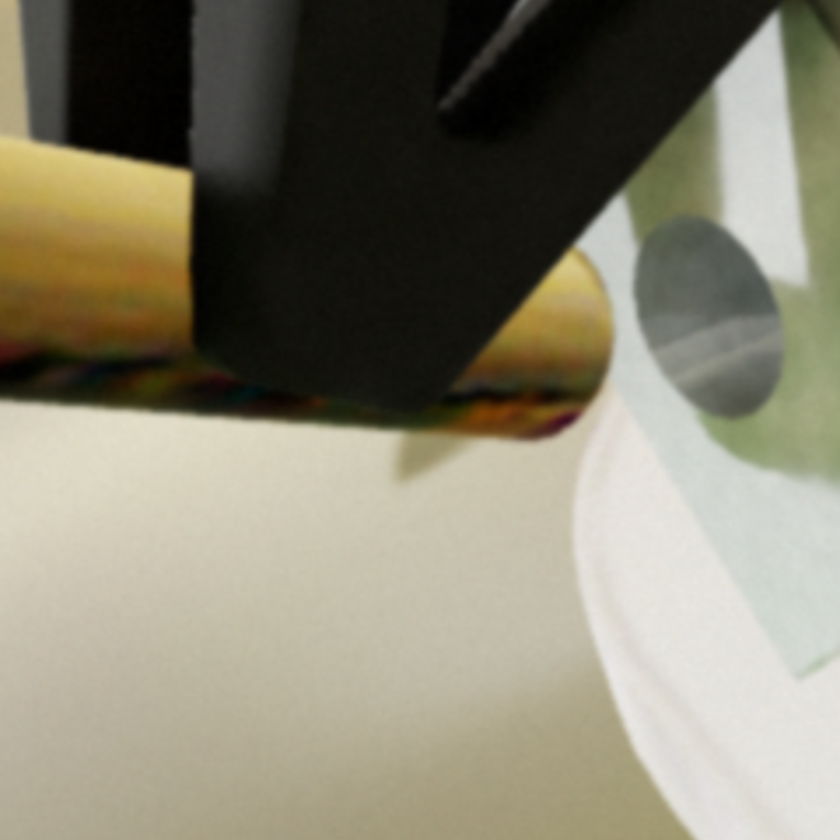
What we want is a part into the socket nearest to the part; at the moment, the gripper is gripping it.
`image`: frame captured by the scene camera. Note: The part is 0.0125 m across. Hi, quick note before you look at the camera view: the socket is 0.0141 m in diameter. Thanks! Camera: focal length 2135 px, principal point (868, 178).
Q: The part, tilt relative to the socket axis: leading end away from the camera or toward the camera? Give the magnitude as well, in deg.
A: away, 13 degrees

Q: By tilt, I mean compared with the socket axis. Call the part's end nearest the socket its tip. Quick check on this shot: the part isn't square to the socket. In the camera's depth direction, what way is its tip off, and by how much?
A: Away from the camera, 13°

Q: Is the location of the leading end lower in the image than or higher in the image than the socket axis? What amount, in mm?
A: higher, 2.4 mm

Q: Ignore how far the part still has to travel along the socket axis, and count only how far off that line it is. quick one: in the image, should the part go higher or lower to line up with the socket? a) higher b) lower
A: b

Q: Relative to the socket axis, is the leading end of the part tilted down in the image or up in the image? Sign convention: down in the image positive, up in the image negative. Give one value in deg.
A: 20

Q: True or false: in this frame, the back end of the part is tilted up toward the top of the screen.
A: True
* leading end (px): (549, 340)
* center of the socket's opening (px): (706, 317)
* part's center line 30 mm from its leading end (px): (127, 285)
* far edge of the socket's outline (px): (644, 341)
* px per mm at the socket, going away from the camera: 9.7
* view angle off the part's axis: 45 degrees
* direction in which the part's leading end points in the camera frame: [0.59, 0.15, 0.79]

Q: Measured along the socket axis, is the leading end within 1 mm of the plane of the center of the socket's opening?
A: no
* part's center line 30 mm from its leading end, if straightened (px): (105, 516)
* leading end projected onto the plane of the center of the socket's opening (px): (703, 279)
